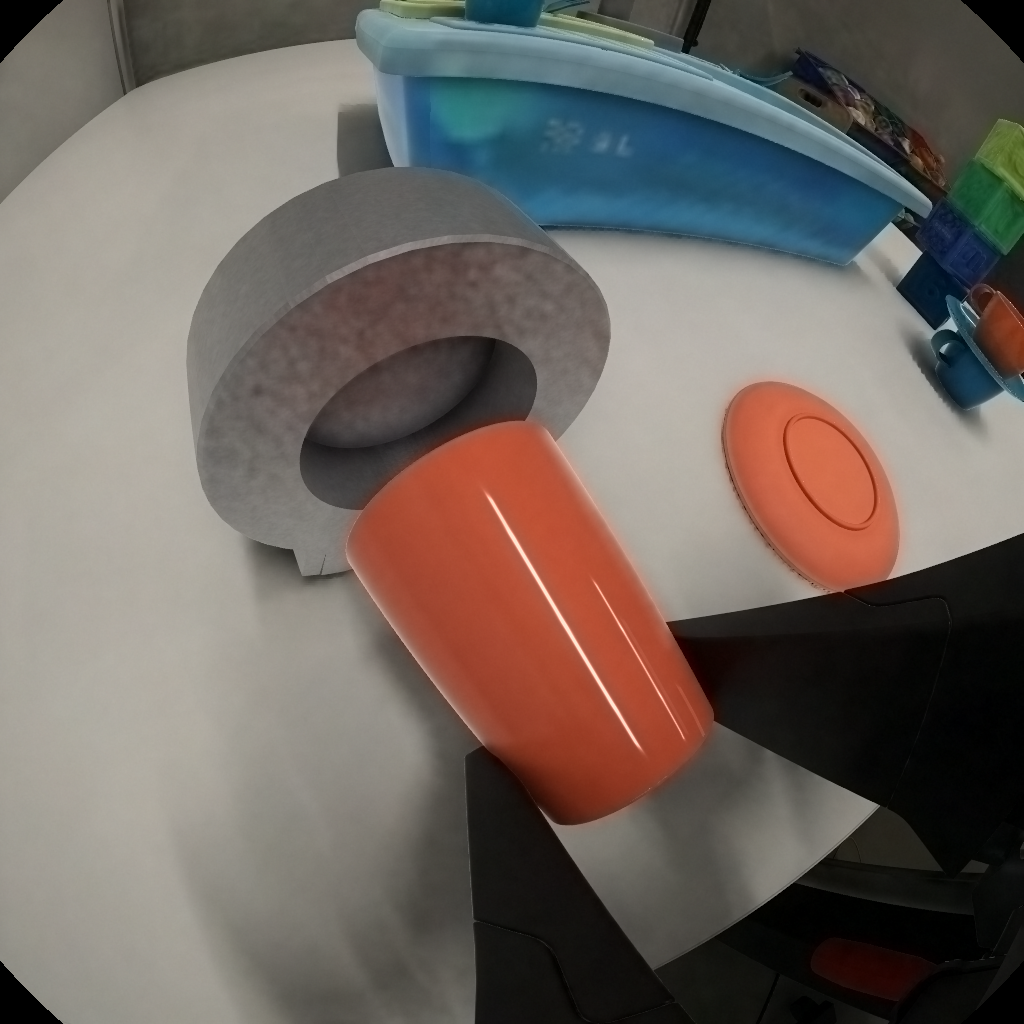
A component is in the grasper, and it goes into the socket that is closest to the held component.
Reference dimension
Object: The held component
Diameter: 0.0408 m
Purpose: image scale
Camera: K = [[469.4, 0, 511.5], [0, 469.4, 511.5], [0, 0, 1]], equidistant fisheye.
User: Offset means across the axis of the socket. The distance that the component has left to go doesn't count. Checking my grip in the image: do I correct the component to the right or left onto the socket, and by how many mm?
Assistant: Right, 1 mm
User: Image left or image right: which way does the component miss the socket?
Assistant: Image left
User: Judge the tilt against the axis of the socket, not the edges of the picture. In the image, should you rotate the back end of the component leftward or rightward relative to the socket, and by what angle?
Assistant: Leftward, 5.5°
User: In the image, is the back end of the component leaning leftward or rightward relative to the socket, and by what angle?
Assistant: Rightward, 5.5°
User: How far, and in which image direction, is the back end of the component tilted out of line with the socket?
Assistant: 5.5° to the right
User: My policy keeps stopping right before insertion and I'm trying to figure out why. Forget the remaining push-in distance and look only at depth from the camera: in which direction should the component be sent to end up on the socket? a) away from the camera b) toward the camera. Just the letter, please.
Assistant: b
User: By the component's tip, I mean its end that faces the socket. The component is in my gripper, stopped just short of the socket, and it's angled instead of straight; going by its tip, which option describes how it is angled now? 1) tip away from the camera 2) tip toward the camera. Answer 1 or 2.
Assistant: 2
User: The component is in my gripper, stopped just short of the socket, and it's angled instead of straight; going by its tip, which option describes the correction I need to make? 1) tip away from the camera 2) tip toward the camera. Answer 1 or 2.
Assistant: 1
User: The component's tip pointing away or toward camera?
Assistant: toward
